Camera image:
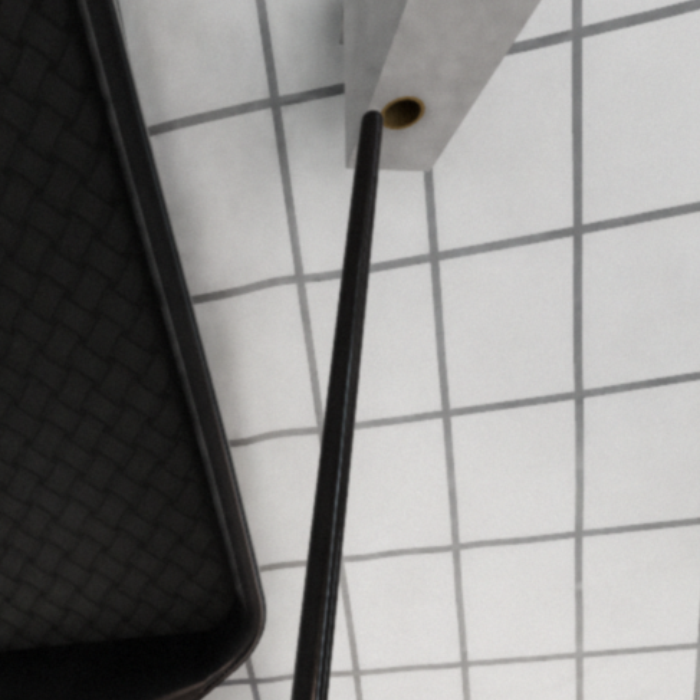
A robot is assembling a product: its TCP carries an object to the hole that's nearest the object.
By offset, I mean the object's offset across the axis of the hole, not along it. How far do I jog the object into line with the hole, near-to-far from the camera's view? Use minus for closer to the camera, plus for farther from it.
+8.6 mm
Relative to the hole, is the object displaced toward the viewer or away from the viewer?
Toward the viewer
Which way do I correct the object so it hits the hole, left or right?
right
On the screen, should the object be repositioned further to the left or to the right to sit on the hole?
It should be repositioned further to the right.
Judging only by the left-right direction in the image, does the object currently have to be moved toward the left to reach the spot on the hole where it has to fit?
No
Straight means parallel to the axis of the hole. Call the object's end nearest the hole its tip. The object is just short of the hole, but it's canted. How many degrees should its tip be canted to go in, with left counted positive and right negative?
+7°
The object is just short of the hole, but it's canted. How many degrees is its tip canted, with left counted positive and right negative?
-7°
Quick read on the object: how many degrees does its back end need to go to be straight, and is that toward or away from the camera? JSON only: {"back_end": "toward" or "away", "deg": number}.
{"back_end": "away", "deg": 2}
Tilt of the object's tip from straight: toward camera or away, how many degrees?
Away, 2°
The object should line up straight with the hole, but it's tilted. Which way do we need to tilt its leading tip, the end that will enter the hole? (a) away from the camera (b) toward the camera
b
